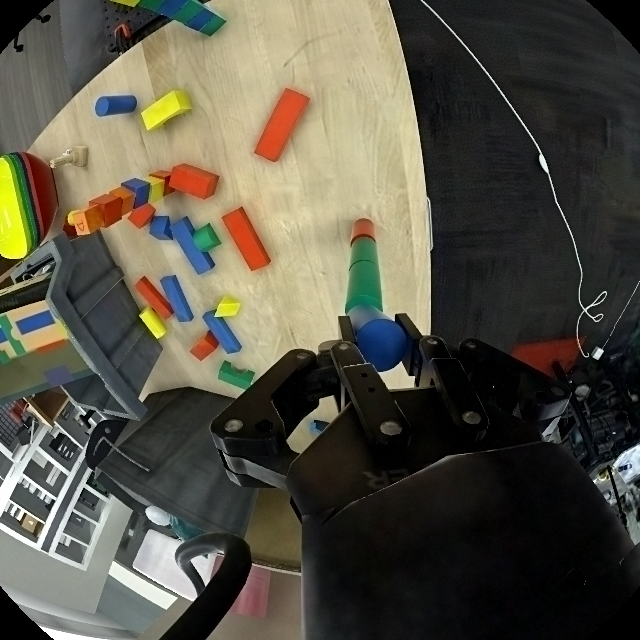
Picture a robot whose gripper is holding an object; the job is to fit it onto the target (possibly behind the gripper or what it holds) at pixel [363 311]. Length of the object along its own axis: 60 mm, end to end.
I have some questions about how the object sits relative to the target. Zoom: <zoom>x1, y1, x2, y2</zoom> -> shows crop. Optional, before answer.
<zoom>260, 270, 440, 450</zoom>
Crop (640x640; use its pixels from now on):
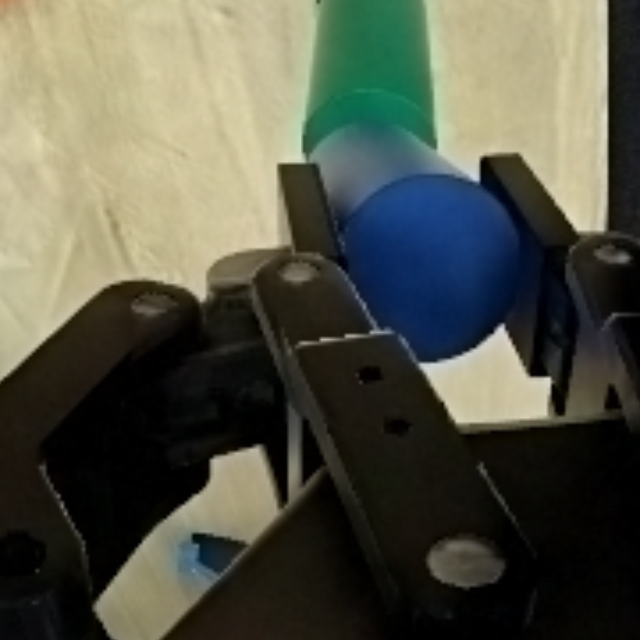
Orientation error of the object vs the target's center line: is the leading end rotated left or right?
left
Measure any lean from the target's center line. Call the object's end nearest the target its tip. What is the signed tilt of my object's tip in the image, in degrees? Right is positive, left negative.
-9°
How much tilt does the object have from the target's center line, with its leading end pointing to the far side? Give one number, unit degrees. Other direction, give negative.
27
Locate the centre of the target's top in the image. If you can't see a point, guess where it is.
x=369, y=147
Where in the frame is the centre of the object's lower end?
x=369, y=192
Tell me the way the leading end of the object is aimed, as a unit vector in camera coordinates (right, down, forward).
[0.00, -0.18, 0.98]
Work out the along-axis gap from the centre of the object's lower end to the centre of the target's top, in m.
0.015 m
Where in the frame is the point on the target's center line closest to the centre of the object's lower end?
x=367, y=191
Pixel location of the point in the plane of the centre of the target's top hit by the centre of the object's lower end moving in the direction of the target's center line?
x=371, y=148
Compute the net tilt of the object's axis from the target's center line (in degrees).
28°
